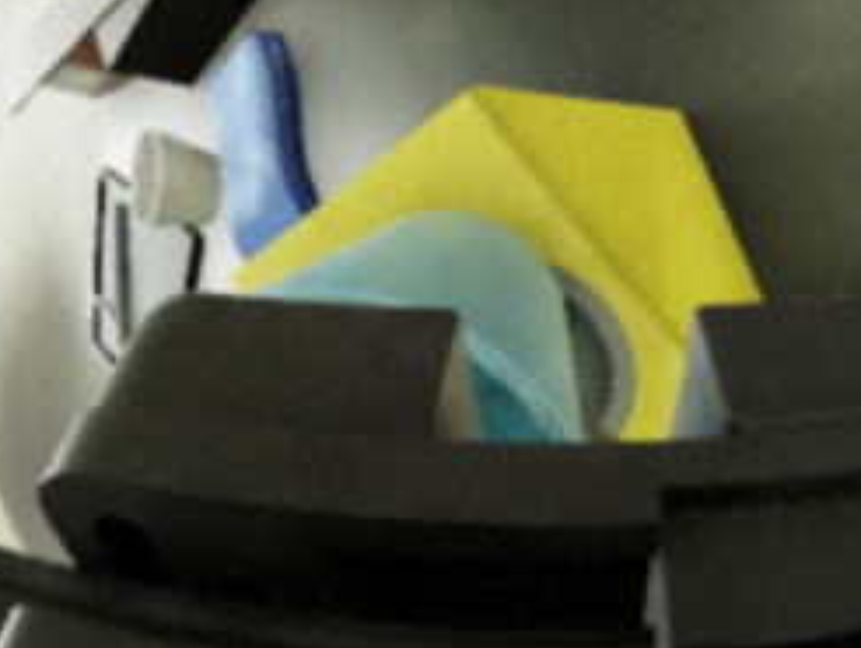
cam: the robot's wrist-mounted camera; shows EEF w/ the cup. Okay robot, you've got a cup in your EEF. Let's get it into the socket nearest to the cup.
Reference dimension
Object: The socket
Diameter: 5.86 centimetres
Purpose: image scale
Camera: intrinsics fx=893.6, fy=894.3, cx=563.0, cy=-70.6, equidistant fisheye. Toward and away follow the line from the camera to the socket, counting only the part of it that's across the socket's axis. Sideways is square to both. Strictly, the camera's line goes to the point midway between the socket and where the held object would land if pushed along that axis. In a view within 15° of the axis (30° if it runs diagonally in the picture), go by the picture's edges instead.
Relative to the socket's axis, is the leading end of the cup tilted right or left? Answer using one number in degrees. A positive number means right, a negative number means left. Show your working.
Leading end at (454, 311)
10 mm back along its center line: (445, 328)
If it were straight, that would be at (447, 324)
The difference has a component of 0.1 px left
At about 4.26 px/mm, that's 0.1 / 4.26 = 0.0 mm
Its back end leans asin(0.0 / 10) = 0° that way
So: 0
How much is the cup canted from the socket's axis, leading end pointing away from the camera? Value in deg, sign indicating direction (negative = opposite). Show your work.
Leading end at (454, 311)
10 mm back along its center line: (445, 328)
If it were straight, that would be at (447, 324)
The difference has a component of 4.1 px away from the camera
At about 3.81 px/mm, that's 4.1 / 3.81 = 1.1 mm
Its back end leans asin(1.1 / 10) = 6° that way, so its leading end points towards the camera
So: -6
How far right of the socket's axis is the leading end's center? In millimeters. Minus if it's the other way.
-16.4
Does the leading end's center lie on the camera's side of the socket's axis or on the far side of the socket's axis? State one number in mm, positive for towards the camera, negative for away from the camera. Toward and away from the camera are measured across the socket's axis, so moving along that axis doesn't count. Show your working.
Leading end at (454, 311), socket at (497, 380)
Gap along the axis ≈ 3.0 mm
Pushed straight in, it lands at (456, 308)
Its miss has a component of 51.4 px towards the camera
Scale that way ≈ 3.57 px/mm
Offset = 51.4 / 3.57 = 14.4 mm
So: +14.4
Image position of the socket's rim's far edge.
(457, 468)
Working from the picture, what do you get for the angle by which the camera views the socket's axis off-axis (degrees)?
24
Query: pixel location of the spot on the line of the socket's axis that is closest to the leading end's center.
(495, 384)
